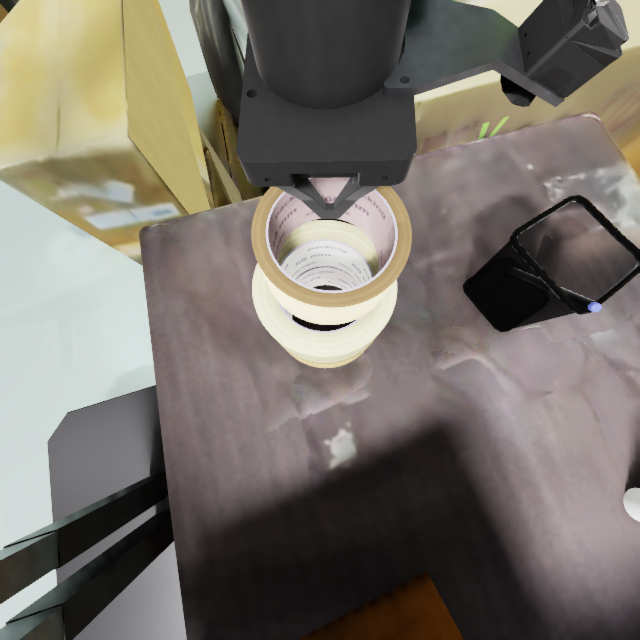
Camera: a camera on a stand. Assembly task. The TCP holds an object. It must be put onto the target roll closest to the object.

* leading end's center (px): [328, 262]
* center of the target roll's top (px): [324, 284]
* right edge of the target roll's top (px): [397, 282]
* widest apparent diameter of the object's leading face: 127 px
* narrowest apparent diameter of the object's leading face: 117 px
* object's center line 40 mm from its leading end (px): [331, 235]
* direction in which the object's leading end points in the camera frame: [-0.01, 0.23, 0.97]
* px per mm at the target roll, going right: 1.3
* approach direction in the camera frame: [0.03, 0.24, 0.97]
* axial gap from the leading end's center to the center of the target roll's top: 7.7 mm
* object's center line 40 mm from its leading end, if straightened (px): [328, 234]
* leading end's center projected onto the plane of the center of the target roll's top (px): [328, 267]

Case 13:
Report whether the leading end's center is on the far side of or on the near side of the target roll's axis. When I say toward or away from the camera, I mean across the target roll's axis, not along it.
far side

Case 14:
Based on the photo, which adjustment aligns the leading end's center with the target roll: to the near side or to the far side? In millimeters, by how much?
near side, 13.9 mm

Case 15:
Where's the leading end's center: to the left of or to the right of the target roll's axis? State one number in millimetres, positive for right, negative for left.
3.6

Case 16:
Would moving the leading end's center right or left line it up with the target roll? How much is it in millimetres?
left, 3.6 mm
